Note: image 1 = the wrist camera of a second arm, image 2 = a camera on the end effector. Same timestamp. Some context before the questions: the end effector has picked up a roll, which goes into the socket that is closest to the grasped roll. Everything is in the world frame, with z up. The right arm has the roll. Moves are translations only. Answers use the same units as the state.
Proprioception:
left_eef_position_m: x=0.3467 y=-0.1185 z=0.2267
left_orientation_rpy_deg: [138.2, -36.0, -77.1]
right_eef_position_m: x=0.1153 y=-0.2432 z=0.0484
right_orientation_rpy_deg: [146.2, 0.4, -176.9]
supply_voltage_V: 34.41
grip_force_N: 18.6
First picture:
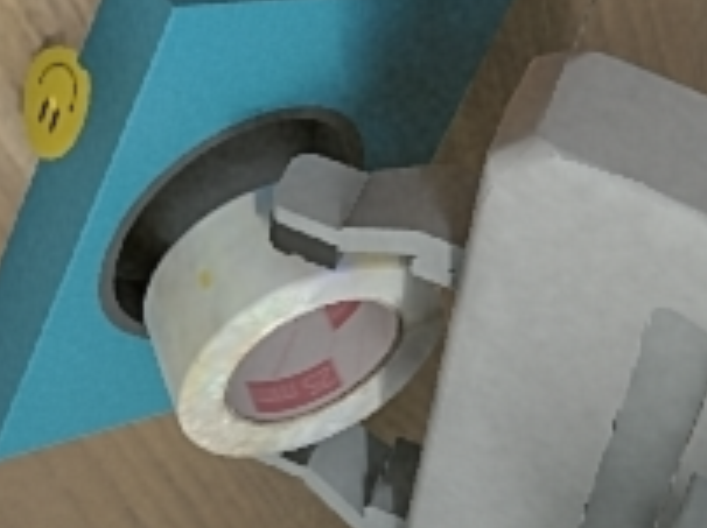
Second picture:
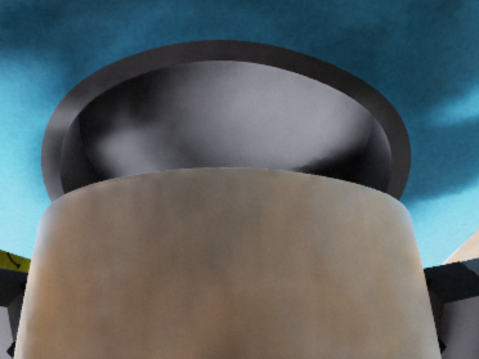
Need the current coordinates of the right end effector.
x=0.1153 y=-0.2432 z=0.0484

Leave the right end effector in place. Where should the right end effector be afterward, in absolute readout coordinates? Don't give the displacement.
x=0.1153 y=-0.2432 z=0.0484

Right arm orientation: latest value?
[146.2, 0.4, -176.9]
